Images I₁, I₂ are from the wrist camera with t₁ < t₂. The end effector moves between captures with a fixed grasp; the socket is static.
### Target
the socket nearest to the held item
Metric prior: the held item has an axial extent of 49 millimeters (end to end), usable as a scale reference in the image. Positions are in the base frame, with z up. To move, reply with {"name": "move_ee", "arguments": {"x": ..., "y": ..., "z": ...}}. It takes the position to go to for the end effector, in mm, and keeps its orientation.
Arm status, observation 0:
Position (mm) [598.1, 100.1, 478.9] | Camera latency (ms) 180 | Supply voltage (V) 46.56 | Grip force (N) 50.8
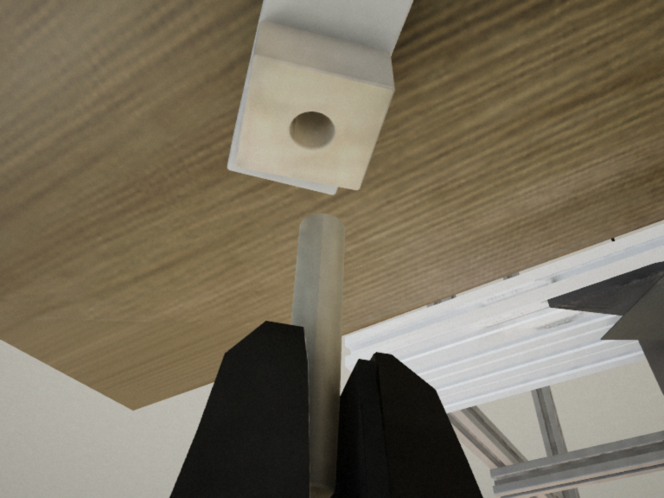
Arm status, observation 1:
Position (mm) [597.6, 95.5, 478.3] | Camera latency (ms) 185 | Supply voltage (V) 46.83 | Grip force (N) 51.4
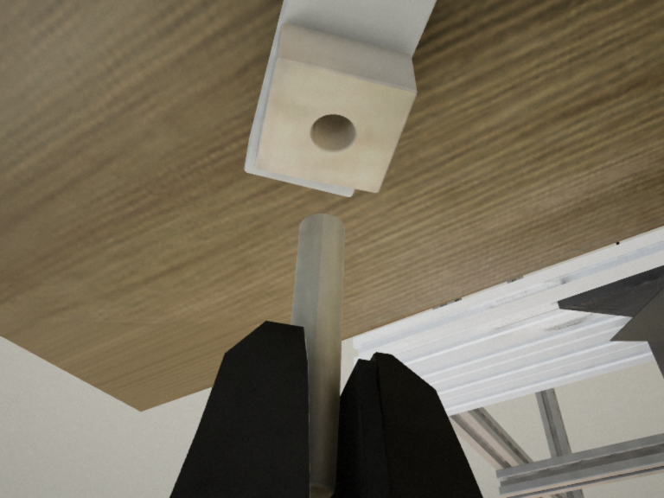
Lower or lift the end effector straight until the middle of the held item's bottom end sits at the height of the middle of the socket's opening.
{"name": "move_ee", "arguments": {"x": 597.6, "y": 95.5, "z": 452.8}}
